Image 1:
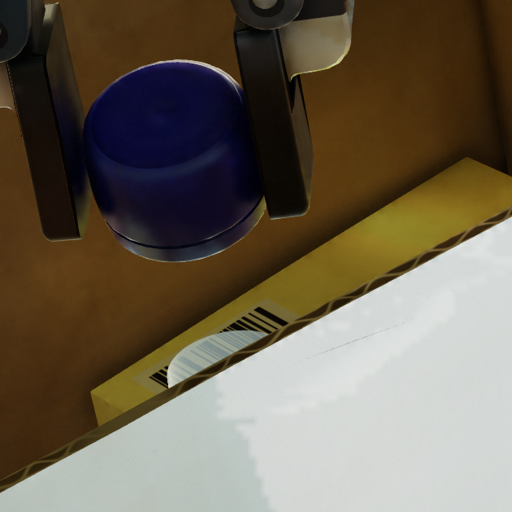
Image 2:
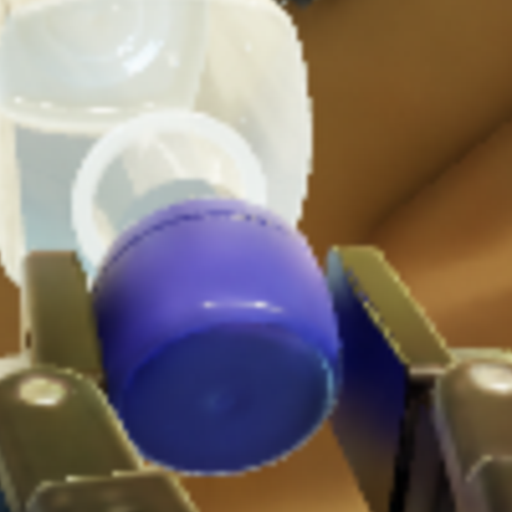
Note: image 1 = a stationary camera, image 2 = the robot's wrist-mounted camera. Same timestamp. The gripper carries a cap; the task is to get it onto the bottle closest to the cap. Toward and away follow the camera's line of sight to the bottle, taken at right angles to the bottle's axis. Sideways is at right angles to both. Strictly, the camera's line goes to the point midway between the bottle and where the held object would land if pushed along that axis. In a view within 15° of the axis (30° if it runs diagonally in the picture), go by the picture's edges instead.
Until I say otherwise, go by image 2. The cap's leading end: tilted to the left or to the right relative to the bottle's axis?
right
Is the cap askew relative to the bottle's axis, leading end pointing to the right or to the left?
right
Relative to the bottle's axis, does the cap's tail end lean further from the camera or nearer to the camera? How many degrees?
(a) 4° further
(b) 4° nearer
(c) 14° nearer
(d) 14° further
d
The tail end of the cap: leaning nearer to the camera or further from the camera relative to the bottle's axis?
further
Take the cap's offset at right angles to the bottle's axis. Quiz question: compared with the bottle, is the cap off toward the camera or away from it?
Toward it
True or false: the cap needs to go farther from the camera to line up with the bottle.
True
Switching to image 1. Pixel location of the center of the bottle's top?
(228, 366)
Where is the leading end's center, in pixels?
(188, 200)
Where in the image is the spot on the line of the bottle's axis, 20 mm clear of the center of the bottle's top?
(210, 275)
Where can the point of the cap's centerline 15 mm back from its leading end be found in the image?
(171, 142)
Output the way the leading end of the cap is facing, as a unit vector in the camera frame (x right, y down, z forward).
[0.20, 0.65, 0.73]
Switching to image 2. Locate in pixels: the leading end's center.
(203, 286)
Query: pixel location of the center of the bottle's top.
(185, 247)
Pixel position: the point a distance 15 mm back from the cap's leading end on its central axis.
(218, 362)
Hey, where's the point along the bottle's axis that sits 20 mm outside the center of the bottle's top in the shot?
(205, 299)
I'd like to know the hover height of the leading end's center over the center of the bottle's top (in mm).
31 mm
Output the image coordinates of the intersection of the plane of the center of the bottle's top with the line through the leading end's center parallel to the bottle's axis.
(171, 203)
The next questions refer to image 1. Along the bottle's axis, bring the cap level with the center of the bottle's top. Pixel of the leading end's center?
(217, 344)
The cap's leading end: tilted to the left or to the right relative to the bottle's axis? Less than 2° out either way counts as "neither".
right
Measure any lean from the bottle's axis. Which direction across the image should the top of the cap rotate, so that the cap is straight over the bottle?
Right
